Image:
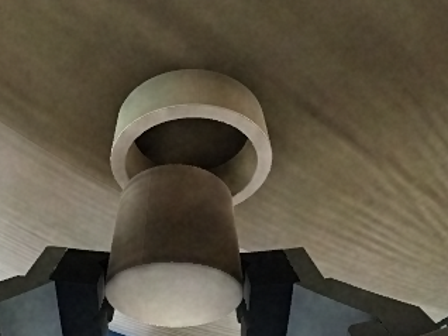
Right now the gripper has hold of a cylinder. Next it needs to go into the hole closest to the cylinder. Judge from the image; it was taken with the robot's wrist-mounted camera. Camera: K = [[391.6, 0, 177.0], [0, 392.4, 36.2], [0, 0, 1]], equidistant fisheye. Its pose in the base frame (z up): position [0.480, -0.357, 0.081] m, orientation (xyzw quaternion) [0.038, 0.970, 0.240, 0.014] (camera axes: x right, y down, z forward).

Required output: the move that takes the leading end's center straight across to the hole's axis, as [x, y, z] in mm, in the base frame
[-4.7, -10.4, 0.0]

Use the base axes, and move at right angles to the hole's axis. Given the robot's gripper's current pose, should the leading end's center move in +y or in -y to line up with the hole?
-y

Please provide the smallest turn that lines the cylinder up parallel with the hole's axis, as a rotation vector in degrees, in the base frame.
[-6, 0, 0]

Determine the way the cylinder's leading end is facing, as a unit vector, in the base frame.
[0.00, 0.10, -0.99]

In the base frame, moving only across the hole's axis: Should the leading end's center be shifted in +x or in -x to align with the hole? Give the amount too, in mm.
4.7 mm -x

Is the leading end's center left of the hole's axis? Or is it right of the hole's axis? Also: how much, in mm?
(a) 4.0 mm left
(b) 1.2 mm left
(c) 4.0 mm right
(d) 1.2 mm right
a

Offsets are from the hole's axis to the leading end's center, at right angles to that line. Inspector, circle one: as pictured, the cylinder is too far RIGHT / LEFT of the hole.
Left

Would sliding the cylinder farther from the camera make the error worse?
Yes

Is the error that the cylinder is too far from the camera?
Yes

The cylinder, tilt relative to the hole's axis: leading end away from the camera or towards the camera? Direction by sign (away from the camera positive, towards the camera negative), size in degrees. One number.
6

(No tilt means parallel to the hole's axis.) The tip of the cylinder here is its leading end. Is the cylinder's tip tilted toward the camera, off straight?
No.
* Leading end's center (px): [176, 204]
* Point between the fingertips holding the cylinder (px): [175, 276]
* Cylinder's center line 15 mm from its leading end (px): [175, 249]
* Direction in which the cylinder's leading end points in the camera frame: [0.01, -0.37, 0.93]
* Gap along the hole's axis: 3.1 mm
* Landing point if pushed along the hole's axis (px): [176, 195]
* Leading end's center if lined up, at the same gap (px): [192, 177]
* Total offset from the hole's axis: 11.4 mm
